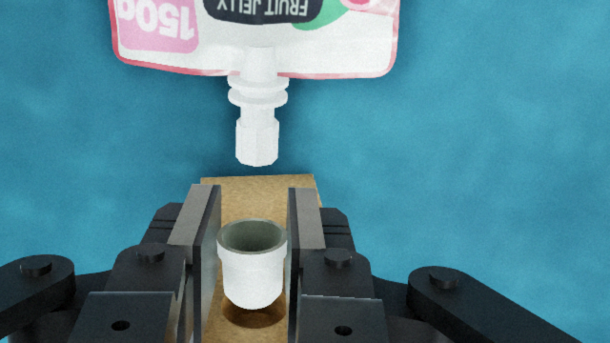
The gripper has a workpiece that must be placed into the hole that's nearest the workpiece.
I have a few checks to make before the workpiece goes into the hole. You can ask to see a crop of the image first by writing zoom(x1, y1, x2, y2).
zoom(160, 193, 310, 343)
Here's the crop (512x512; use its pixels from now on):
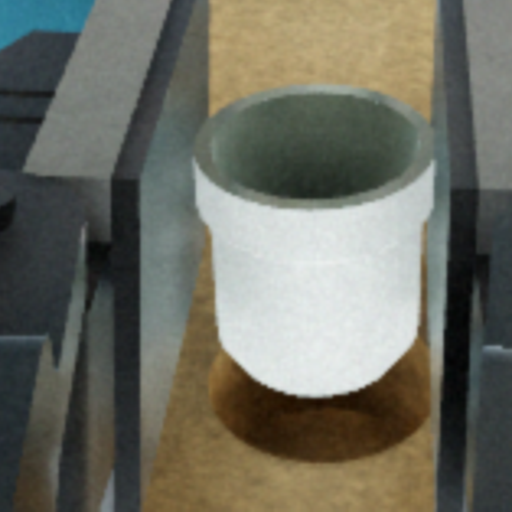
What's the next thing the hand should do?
Swing the workpiece's rear end 4° to the near side, pivoting on its leading end. Shift the workpiece 2.3 mm to the near side. Then slide it straight in.
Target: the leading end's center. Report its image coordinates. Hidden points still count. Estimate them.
(318, 344)
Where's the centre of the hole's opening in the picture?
(324, 380)
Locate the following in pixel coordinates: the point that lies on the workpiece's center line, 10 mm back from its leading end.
(317, 227)
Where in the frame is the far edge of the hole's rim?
(324, 305)
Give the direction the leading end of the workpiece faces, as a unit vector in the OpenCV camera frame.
[-0.03, 0.90, 0.42]
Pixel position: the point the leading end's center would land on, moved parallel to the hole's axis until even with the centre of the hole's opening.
(318, 359)
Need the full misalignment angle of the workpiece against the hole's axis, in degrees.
4
